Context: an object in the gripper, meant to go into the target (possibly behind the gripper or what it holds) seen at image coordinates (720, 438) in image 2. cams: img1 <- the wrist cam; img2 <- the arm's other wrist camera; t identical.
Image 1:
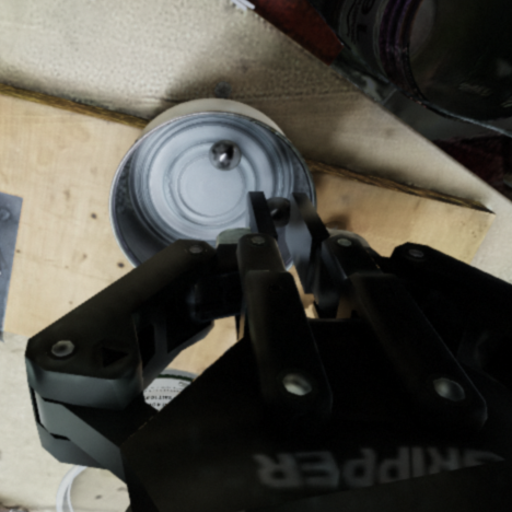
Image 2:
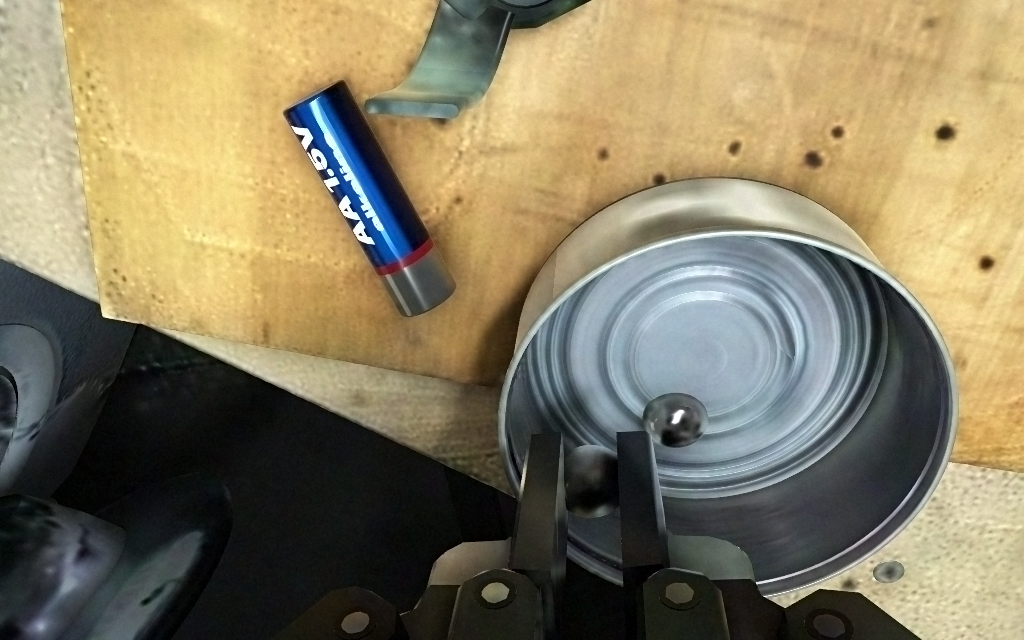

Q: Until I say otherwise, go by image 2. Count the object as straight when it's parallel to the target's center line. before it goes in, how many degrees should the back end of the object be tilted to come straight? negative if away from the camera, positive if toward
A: -11°
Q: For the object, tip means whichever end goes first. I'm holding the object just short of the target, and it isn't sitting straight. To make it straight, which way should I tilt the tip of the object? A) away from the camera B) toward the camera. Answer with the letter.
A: B
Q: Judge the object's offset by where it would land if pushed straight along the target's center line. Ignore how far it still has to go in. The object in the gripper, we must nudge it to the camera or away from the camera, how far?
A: To the camera, 3 mm.
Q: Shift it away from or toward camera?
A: Toward
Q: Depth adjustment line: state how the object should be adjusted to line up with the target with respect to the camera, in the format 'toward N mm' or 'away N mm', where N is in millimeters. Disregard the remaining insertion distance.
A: toward 3 mm
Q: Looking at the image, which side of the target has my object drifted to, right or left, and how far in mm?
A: Left, 25 mm
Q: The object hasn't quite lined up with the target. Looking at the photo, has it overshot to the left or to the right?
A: It has overshot to the left.
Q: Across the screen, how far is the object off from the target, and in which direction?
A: 25 mm to the left
